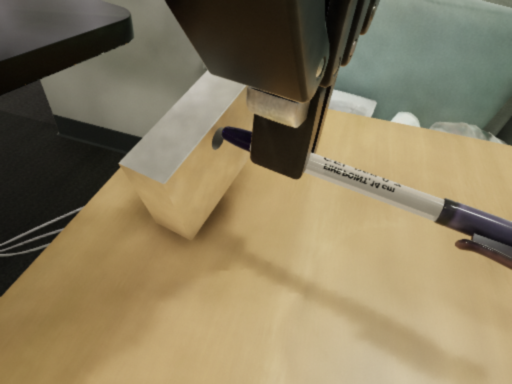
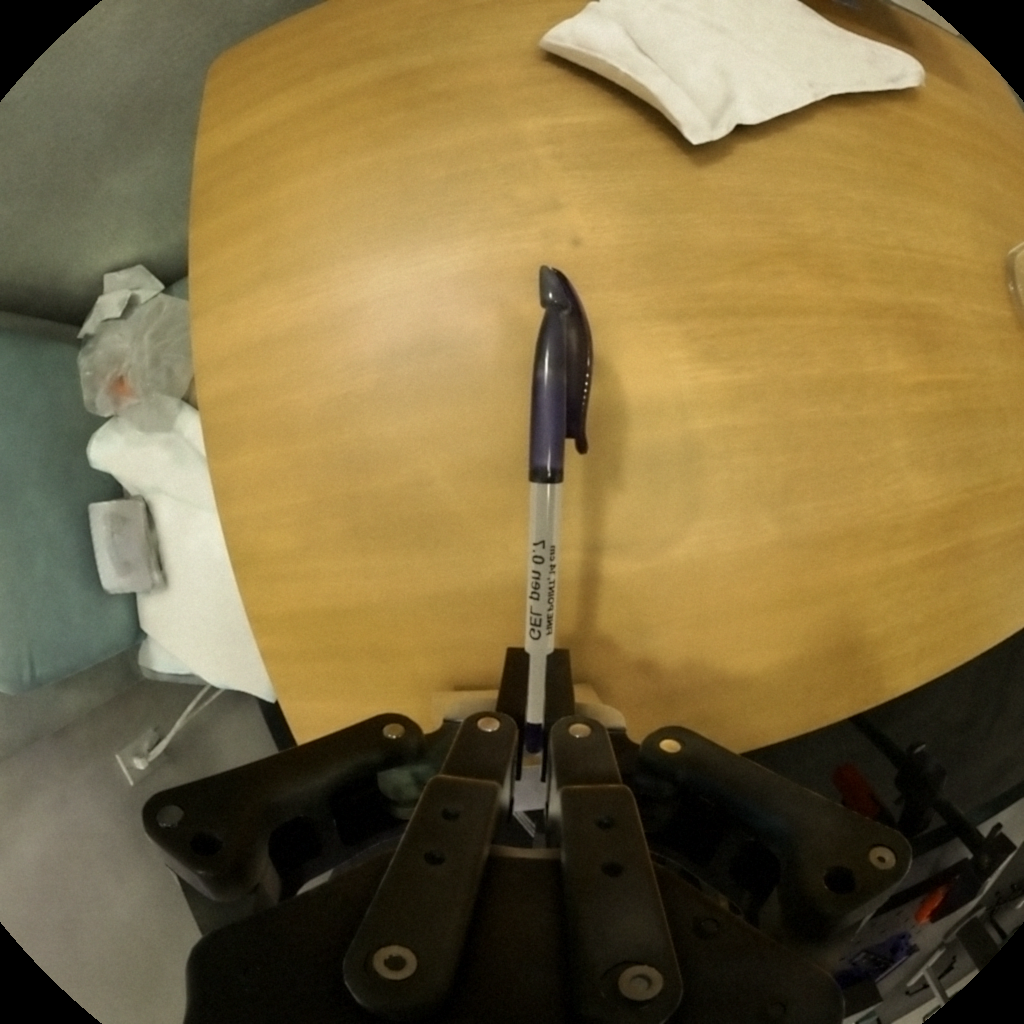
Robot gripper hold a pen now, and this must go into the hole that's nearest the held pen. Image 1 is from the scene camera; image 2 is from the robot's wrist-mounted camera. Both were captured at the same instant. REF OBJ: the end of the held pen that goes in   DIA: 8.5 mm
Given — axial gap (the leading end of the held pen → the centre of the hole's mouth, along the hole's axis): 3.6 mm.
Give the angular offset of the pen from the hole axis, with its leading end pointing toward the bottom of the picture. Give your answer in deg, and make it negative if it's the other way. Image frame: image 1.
0
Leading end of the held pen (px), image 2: [533, 751]
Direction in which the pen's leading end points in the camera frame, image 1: [-0.88, -0.37, 0.28]
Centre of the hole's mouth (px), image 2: [528, 747]
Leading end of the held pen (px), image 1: [223, 131]
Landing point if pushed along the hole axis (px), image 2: [532, 759]
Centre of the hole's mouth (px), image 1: [218, 138]
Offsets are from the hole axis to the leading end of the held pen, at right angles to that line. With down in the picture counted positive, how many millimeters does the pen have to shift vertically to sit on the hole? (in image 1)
4 mm
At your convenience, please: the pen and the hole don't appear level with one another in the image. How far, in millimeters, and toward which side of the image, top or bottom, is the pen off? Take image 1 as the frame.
Toward the top, 4 mm
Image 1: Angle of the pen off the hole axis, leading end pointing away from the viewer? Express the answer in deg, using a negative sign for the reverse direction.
0
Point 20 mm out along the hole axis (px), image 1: [258, 153]
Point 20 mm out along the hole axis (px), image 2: [531, 701]
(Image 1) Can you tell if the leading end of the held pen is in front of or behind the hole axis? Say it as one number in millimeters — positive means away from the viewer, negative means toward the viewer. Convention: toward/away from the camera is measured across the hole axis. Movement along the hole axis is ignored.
-5
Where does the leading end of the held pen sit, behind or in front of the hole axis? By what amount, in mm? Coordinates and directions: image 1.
5 mm in front
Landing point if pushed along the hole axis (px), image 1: [216, 128]
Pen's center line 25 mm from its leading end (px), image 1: [276, 151]
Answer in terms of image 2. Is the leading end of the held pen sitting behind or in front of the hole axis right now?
In front
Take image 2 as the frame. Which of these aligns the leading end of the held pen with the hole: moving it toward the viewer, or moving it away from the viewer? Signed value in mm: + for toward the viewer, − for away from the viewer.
-6
